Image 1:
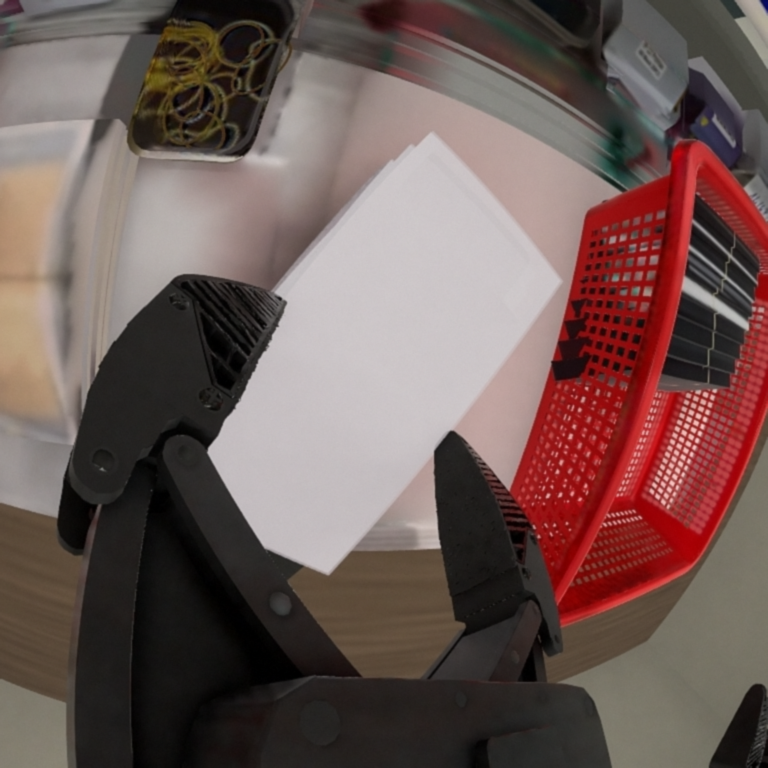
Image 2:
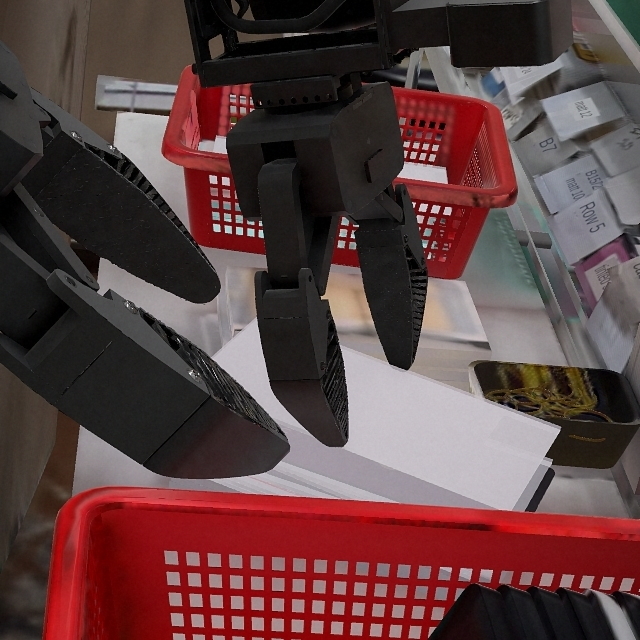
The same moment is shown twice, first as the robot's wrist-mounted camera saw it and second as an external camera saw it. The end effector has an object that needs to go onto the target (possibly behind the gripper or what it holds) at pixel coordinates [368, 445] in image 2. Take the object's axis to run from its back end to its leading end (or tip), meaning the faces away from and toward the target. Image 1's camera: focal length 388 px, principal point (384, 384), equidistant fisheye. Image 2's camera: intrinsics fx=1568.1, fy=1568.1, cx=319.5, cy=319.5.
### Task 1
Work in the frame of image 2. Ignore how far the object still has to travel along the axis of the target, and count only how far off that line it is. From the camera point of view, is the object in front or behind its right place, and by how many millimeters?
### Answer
Behind, 0.9 mm

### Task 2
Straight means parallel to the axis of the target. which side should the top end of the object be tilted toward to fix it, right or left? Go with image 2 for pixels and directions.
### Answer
left

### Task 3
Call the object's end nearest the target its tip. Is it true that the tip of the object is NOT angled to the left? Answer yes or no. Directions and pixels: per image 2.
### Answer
no
